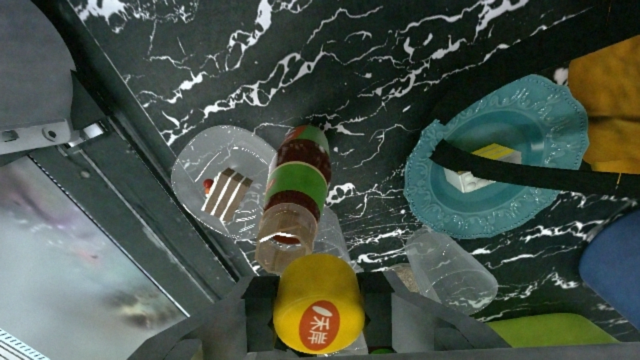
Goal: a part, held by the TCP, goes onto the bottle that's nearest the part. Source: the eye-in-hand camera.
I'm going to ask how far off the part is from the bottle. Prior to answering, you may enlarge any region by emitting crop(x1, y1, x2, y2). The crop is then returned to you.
crop(210, 150, 400, 340)
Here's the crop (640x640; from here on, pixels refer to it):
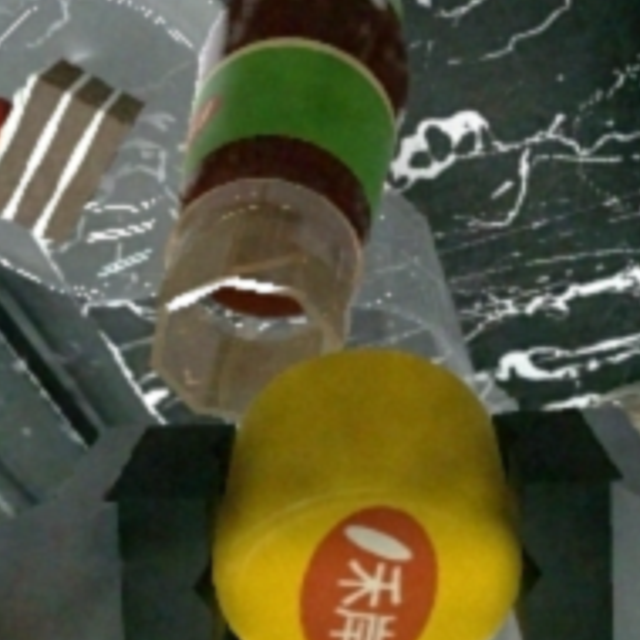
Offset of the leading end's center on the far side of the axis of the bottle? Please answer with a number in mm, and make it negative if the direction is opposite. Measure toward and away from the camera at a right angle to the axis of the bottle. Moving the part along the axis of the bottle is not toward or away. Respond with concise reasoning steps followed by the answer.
Leading end at x=365, y=454, bottle at x=245, y=354
Gap along the axis ≈ 10.9 mm
Pushed straight on, it lands at x=366, y=383
Its miss has a component of 18.5 px away from the camera
Scale that way ≈ 5.76 px/mm
Offset = 18.5 / 5.76 = 3.2 mm
So: 3.2
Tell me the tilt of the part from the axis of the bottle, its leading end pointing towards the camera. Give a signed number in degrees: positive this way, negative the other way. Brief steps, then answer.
Leading end at x=365, y=454
10 mm back along its center line: x=367, y=530
If it were straight, that would be at x=365, y=535
The difference has a component of 5.2 px towards the camera
At about 6.32 px/mm, that's 5.2 / 6.32 = 0.8 mm
Its back end leans asin(0.8 / 10) = 5° that way, so its leading end points away from the camera
So: -5
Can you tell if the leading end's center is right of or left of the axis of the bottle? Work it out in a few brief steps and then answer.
Leading end at x=365, y=454, bottle at x=245, y=354
Gap along the axis ≈ 10.9 mm
Pushed straight on, it lands at x=366, y=383
Its miss has a component of 123.2 px right
Scale that way ≈ 7.62 px/mm
Offset = 123.2 / 7.62 = 16.2 mm
So: right
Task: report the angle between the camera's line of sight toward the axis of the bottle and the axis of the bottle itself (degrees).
45
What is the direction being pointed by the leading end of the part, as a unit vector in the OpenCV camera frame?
[-0.02, -0.34, 0.94]
